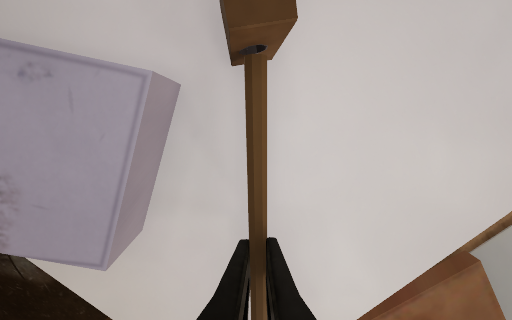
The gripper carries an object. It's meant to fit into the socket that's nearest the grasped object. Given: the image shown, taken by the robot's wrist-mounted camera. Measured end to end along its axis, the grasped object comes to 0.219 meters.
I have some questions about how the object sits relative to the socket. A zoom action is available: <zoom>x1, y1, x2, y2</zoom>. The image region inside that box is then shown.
<zoom>200, 20, 310, 130</zoom>
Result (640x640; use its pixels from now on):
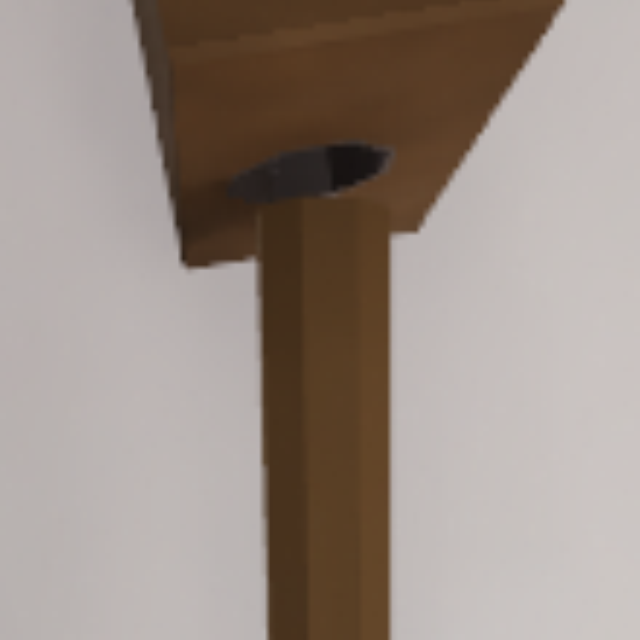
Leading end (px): (322, 214)
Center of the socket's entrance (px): (311, 174)
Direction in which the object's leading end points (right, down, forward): [-0.01, -0.97, -0.24]
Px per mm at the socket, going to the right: 15.2
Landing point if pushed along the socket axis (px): (314, 166)
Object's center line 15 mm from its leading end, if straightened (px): (361, 451)

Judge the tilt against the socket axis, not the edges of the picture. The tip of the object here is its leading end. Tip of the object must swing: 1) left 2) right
1

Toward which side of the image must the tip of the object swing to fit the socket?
Left
